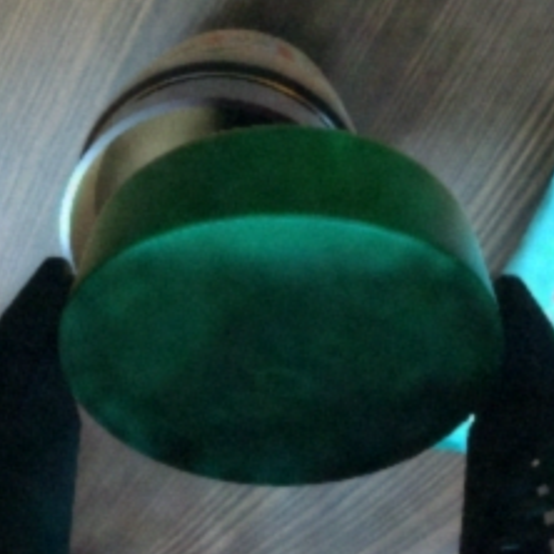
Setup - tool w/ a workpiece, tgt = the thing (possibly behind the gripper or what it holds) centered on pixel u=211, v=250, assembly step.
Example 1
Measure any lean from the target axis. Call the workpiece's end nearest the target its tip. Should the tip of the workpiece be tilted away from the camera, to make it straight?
Yes
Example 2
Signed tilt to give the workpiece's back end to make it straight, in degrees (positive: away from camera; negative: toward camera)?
-14°
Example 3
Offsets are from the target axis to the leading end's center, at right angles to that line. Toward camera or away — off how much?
1.5 mm away from the camera.
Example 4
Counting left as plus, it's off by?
-13.2 mm
